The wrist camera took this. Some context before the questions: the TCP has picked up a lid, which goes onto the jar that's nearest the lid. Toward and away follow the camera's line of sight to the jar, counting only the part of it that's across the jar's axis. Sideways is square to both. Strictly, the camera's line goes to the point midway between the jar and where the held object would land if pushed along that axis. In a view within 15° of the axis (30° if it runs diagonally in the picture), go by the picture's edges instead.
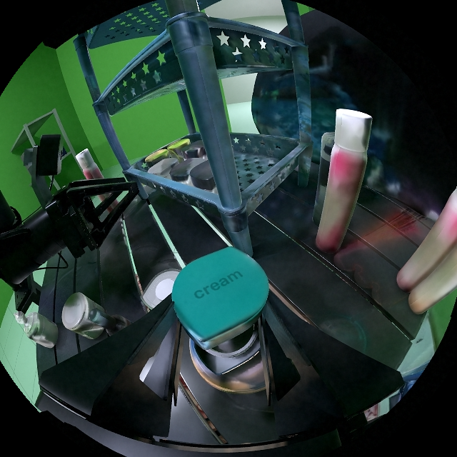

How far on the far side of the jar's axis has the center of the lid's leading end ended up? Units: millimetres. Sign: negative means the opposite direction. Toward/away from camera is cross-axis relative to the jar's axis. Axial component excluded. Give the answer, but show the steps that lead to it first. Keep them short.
Bottom at [220, 299], jar at [225, 325]
Gap along the axis ≈ 6.7 mm
Pushed straight on, it lands at [223, 303]
Its miss has a component of 19.1 px away from the camera
Scale that way ≈ 1.6 px/mm
Offset = 19.1 / 1.6 = 11.9 mm
Final answer: +11.9
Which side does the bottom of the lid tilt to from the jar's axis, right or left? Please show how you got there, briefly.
Bottom at [220, 299]
10 mm back along its center line: [220, 289]
If it were straight, that would be at [216, 292]
The difference has a component of 4.7 px right
At about 1.93 px/mm, that's 4.7 / 1.93 = 2.4 mm
Its upper end leans asin(2.4 / 10) = 14° that way, so its bottom points left
Final answer: Left
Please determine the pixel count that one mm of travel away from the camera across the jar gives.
1.7
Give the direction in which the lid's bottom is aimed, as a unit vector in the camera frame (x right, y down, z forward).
[0.00, 0.81, 0.59]
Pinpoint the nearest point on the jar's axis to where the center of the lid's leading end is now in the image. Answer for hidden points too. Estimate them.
[222, 322]
